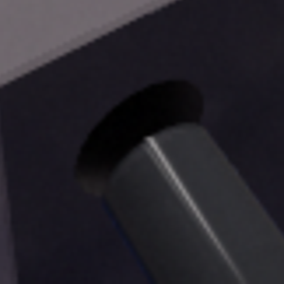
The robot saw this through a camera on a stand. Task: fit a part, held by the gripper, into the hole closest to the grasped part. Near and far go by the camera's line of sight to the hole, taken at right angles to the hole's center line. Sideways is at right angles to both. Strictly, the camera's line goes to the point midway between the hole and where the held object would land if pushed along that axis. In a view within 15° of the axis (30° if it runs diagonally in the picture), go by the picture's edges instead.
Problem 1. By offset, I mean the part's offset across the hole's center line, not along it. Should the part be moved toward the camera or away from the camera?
toward the camera
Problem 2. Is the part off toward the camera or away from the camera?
away from the camera
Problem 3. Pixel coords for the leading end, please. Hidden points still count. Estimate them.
(156,170)
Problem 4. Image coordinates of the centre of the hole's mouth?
(140,138)
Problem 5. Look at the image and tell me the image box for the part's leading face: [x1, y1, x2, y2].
[101, 123, 209, 216]
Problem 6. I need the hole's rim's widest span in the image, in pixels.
154 px
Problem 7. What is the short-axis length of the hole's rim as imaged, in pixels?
78 px
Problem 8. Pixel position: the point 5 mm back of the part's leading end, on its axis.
(191,222)
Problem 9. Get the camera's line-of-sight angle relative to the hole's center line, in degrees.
60.6 degrees
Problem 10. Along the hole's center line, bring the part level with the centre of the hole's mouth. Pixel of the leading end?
(145,155)
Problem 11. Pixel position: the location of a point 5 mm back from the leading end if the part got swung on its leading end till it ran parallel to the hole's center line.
(192,221)
